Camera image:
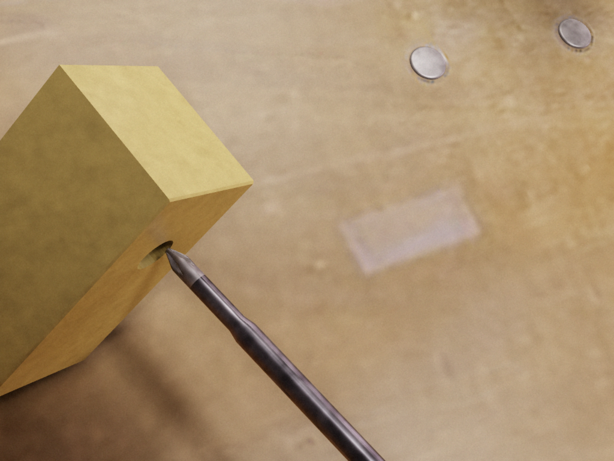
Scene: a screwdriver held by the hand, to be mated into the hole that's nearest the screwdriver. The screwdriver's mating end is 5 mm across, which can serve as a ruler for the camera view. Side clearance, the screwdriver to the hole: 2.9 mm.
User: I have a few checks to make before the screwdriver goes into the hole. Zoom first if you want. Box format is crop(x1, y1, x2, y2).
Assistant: crop(90, 200, 250, 360)
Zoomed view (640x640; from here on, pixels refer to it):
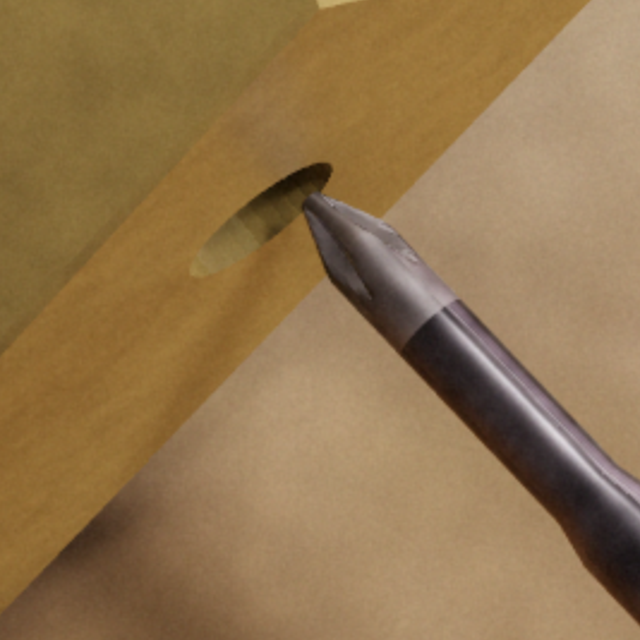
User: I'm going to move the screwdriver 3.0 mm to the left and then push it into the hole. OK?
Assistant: No. Swing the screwdriver's back end 4.4° to the left, pivoting on its leading end. Then make that move, and push it straight in.
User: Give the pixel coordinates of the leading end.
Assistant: (309, 199)
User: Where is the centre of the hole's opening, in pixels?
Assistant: (261, 219)
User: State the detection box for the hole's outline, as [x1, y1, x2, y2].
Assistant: [189, 162, 332, 276]
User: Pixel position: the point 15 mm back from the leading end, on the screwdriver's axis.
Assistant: (476, 375)
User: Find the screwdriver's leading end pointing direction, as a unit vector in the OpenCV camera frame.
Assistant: [-0.69, -0.70, 0.16]
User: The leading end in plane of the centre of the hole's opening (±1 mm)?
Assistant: yes
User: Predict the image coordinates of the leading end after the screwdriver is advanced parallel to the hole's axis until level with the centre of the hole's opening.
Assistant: (301, 189)
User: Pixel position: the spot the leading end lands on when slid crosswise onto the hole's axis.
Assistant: (269, 229)
